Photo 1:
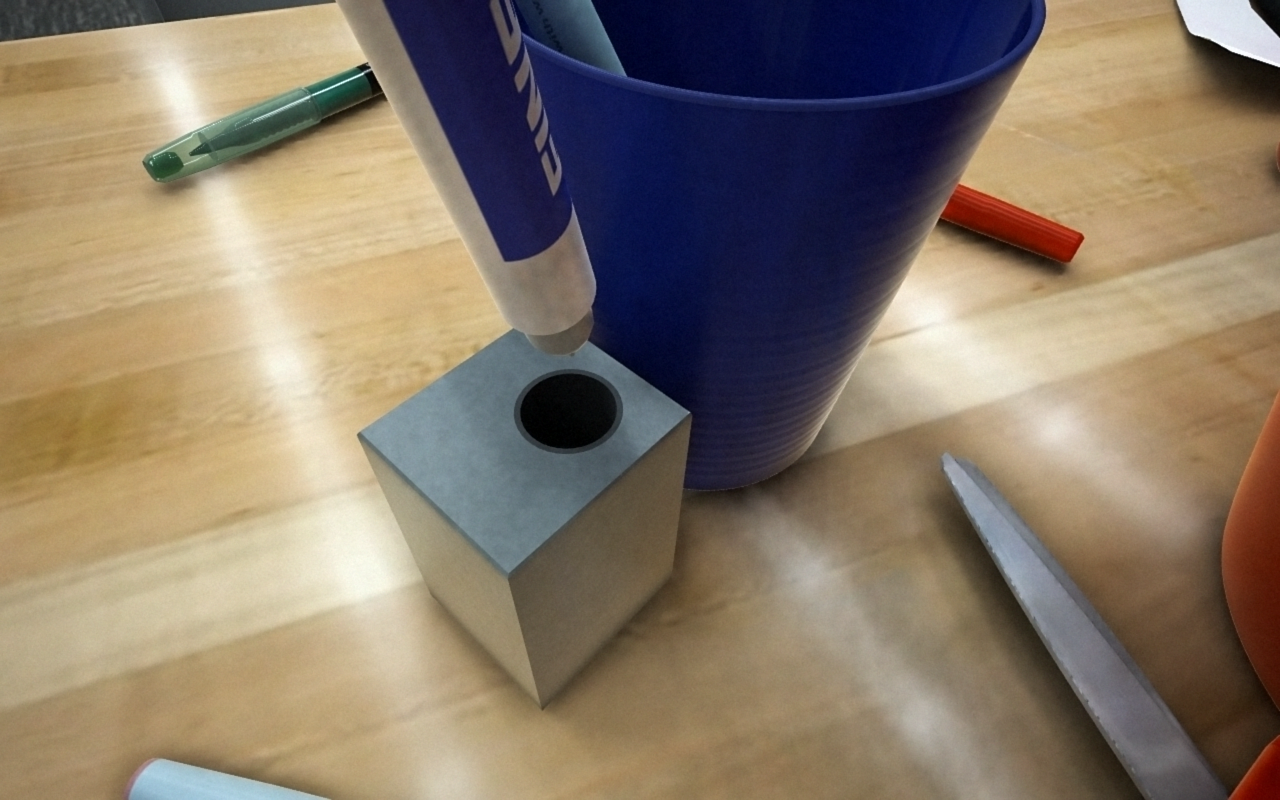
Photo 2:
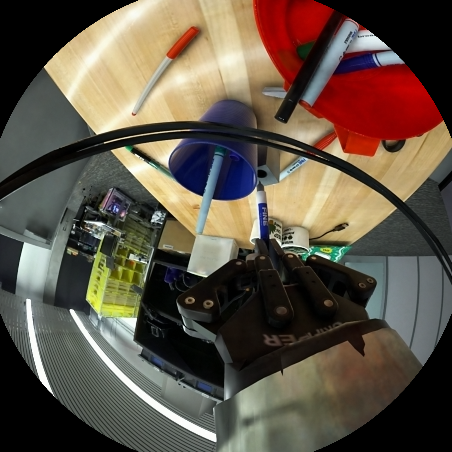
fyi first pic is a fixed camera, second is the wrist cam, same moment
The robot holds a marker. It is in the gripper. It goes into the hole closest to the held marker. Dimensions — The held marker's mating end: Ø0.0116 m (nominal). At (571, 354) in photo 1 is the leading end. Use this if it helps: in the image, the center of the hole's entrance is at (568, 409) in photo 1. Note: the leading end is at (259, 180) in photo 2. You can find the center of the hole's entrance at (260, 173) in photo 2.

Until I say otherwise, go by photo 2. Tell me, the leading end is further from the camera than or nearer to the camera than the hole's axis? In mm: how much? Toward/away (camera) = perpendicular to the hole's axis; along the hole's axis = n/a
1.1 mm nearer
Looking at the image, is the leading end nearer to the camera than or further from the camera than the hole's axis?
nearer
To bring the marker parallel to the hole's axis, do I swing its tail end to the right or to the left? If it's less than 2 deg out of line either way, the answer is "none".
left
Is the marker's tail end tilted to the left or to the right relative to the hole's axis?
right
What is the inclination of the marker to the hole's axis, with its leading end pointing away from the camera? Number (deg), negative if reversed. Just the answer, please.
-11.0
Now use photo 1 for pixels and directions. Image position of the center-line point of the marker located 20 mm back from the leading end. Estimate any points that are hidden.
(536, 265)
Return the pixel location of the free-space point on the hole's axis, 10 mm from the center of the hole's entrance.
(564, 362)
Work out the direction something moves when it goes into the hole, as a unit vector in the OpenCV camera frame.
[-0.02, 0.64, 0.77]
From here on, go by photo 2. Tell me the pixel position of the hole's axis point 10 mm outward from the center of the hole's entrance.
(259, 180)
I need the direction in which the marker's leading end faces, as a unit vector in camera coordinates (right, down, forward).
[-0.02, -0.98, 0.20]
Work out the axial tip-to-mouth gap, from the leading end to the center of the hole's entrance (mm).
11.2
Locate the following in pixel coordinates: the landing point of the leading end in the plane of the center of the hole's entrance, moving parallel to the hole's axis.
(260, 173)
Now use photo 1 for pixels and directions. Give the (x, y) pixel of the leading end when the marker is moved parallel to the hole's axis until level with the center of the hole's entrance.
(575, 406)
